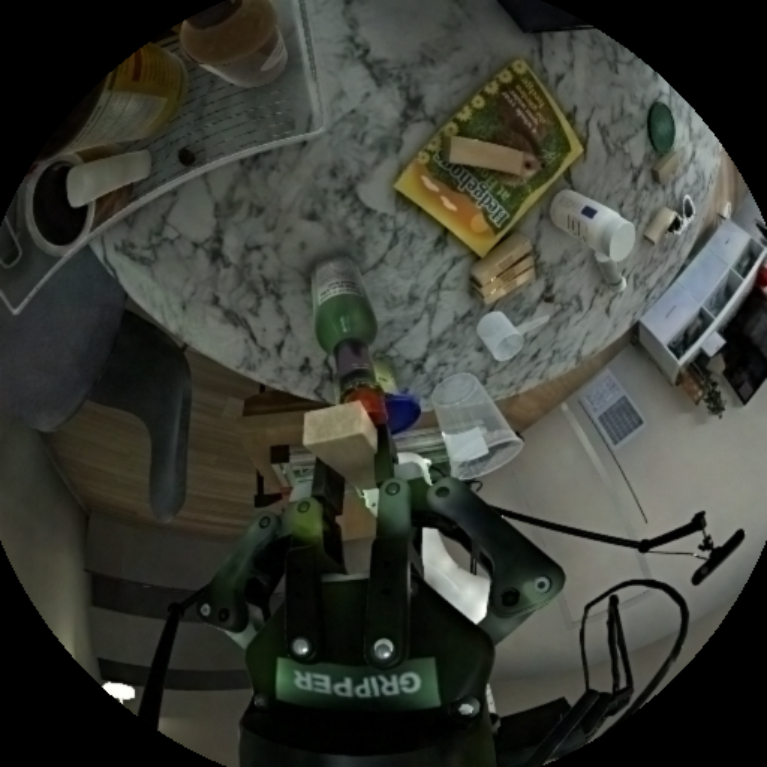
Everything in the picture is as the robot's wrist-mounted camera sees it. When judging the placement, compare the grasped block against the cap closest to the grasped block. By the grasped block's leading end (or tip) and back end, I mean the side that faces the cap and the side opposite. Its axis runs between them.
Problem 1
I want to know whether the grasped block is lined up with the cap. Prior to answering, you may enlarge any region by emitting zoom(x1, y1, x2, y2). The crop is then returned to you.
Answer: zoom(270, 370, 430, 530)
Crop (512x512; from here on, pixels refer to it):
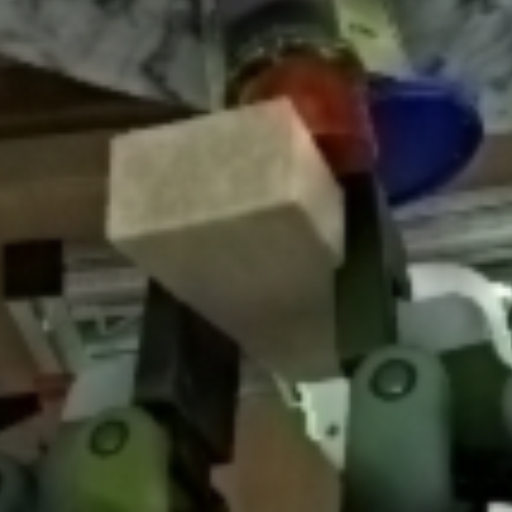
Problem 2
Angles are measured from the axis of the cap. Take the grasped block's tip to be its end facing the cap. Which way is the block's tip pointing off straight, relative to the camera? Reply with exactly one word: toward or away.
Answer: toward
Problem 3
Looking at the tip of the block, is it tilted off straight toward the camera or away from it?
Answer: Toward
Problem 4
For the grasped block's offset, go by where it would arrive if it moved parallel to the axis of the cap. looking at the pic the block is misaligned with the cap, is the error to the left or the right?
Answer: to the left
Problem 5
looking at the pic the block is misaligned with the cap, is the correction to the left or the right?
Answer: to the right
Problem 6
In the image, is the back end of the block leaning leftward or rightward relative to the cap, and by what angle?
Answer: Leftward, 5.7°
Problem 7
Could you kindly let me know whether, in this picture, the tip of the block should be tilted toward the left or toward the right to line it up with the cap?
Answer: The tip should be tilted toward the left.
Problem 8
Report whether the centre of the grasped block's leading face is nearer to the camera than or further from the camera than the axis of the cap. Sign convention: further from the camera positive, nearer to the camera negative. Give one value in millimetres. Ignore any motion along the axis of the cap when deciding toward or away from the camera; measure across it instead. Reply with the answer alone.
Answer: -5
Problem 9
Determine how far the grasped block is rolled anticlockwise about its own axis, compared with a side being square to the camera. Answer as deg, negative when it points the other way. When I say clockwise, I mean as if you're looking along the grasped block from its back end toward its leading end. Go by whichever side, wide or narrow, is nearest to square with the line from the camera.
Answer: 15.5
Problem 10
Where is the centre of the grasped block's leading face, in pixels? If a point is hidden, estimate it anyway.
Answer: (284, 228)
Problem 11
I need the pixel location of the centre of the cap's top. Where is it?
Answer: (315, 171)
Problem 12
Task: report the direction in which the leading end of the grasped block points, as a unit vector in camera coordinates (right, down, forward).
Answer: [-0.13, -0.79, 0.60]
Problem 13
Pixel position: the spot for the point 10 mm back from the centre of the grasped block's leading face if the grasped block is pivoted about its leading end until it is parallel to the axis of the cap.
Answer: (295, 282)
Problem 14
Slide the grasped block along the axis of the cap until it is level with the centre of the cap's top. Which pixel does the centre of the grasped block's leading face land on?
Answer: (270, 165)
